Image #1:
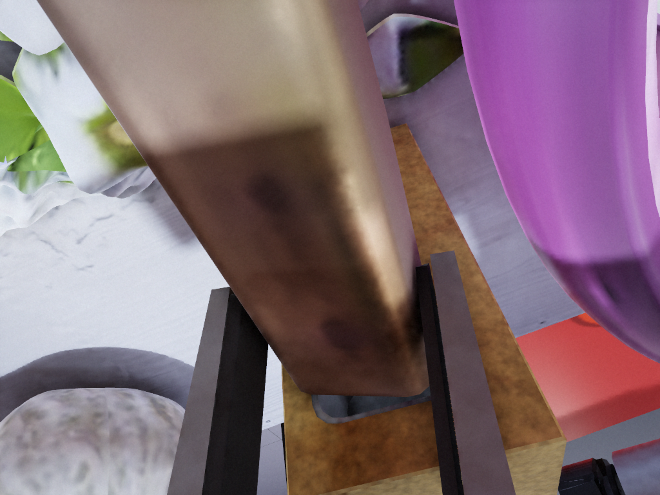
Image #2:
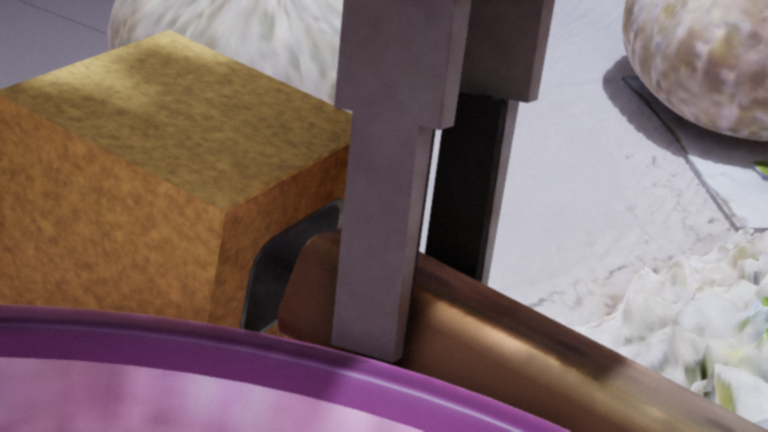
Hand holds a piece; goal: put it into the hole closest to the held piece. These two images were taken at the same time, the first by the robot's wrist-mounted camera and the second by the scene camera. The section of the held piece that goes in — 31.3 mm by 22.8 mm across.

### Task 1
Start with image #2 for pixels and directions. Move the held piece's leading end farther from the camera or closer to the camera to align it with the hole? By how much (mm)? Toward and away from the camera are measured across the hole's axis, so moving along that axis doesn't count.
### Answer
Closer, 1.8 mm
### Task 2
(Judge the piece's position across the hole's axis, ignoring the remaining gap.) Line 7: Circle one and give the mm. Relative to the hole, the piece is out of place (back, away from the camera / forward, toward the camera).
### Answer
Back, away from the camera, 1.8 mm
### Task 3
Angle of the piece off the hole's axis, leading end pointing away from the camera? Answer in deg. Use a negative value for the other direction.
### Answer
-1
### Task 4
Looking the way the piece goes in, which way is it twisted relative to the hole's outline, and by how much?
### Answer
Clockwise, 17°
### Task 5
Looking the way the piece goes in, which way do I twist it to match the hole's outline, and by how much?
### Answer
Counterclockwise, 17°
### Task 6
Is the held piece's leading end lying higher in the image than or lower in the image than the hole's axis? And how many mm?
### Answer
Higher, 1.8 mm
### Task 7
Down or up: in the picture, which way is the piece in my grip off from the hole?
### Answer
up
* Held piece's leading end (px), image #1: (365, 351)
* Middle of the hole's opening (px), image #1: (380, 359)
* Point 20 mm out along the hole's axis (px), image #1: (360, 308)
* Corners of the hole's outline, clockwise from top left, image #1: (311, 336), (432, 302), (463, 386), (320, 423)
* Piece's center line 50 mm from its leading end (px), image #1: (288, 178)
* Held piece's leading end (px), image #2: (319, 273)
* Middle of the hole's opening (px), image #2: (293, 269)
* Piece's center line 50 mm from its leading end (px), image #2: (527, 382)
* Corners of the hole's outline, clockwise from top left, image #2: (257, 250), (343, 197), (324, 285), (240, 345)
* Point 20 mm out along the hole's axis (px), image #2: (372, 310)
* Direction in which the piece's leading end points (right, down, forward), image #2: [-0.84, -0.42, 0.34]
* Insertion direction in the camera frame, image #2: [-0.84, -0.41, 0.36]
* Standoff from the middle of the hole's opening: 5.1 mm
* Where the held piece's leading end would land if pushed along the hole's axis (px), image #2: (300, 263)
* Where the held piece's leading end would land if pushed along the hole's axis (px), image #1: (370, 363)
